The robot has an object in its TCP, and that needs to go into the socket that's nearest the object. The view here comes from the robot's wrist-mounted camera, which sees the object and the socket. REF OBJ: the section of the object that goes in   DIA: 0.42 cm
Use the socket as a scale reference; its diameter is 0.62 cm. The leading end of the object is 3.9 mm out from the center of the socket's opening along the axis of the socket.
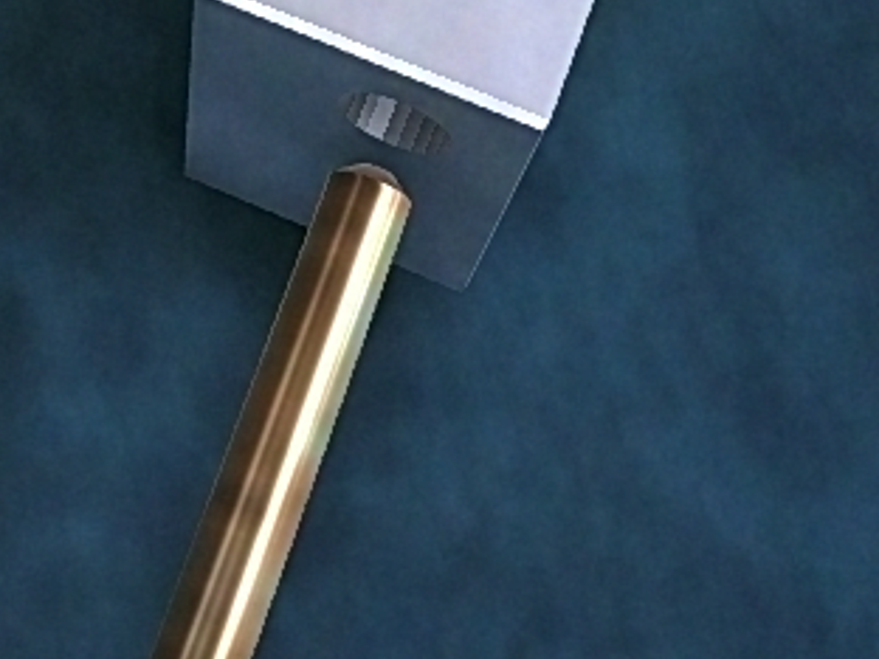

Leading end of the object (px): x=376, y=171
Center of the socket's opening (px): x=395, y=123
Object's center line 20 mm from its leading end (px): x=230, y=575
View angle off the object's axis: 75°

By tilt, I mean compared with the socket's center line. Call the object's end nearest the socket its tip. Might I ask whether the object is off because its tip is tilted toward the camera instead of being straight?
Yes

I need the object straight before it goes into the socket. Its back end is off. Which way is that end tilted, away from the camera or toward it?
Away from the camera.

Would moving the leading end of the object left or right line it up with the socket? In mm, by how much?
0.0 mm

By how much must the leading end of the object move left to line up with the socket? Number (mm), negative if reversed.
0.0

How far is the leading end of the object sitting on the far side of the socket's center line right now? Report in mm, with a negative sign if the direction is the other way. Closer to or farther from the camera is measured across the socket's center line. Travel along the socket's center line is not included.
-3.5

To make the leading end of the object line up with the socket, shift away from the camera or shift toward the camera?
Away

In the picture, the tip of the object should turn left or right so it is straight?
right

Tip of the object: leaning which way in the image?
Left
